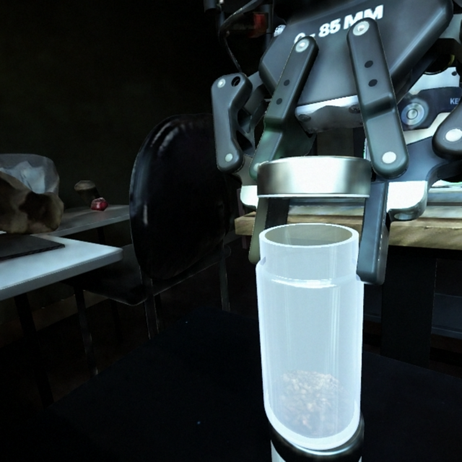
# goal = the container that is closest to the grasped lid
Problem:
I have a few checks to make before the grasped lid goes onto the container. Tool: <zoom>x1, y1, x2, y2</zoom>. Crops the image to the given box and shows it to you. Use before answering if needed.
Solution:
<zoom>220, 70, 420, 270</zoom>
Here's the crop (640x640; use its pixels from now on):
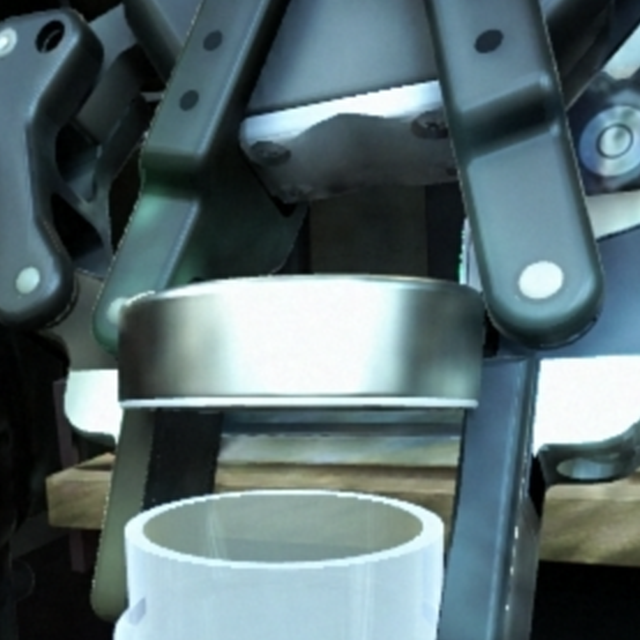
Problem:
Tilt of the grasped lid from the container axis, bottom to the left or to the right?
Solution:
Left
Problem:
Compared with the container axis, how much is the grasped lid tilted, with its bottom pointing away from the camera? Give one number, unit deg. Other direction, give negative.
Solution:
-8.6
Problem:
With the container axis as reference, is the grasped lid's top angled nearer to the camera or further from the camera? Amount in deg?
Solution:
Further, 8.6 degrees
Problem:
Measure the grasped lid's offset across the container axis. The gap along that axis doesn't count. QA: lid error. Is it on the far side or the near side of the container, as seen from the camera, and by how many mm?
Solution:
Far side, 6.1 mm
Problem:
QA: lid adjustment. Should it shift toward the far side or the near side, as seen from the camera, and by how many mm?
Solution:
Near side, 6.1 mm
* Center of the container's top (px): (277,522)
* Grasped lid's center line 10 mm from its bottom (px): (291,329)
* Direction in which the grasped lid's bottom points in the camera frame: [0.00, 1.00, 0.09]
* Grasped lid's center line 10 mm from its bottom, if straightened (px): (288,329)
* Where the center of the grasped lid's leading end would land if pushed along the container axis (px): (291,510)
